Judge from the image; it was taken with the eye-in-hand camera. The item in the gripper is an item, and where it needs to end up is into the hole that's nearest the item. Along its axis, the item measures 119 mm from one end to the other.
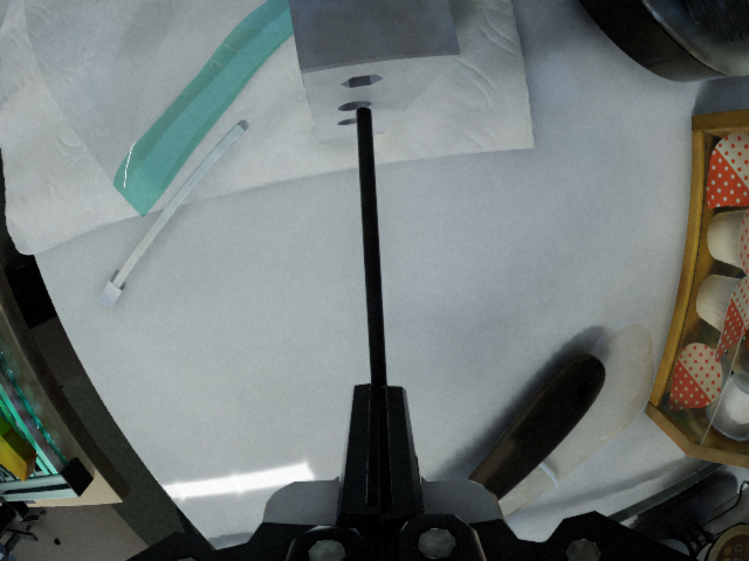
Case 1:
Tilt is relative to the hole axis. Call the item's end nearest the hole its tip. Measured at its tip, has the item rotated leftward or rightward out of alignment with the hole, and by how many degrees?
Rightward, 7°

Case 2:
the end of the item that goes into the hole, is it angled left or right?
right

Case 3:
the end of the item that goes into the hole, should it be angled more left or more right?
left

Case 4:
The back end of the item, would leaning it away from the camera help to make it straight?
Yes

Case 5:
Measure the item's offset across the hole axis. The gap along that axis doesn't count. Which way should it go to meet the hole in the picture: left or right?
Left

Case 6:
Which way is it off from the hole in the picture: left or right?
Right
